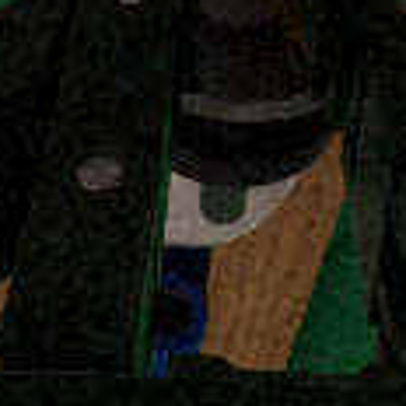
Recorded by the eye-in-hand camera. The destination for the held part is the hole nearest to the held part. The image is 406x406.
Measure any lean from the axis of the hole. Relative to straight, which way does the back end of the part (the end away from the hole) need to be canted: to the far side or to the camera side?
Camera side

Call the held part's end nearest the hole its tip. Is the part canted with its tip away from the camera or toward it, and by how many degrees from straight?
Tip toward the camera, 4°

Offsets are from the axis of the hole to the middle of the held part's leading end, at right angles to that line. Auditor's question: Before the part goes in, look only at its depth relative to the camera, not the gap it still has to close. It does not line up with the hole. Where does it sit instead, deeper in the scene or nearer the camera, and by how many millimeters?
Deeper in the scene, 2 mm

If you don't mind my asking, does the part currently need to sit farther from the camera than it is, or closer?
closer

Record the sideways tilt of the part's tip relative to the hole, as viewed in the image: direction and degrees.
Right, 5°

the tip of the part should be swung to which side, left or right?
left

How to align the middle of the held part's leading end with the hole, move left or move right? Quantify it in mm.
left, 6 mm

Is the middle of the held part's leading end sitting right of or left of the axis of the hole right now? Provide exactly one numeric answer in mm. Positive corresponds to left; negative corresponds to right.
-6
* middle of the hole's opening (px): (164, 311)
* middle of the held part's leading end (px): (222, 209)
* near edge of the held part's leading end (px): (218, 227)
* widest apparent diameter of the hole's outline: 46 px
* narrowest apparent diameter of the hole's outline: 42 px
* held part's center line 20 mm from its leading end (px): (228, 129)
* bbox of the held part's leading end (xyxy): [199, 190, 245, 228]
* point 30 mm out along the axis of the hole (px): (182, 220)
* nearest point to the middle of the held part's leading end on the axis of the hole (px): (184, 209)
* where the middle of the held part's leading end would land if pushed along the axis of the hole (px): (198, 310)
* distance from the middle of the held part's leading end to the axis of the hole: 7 mm
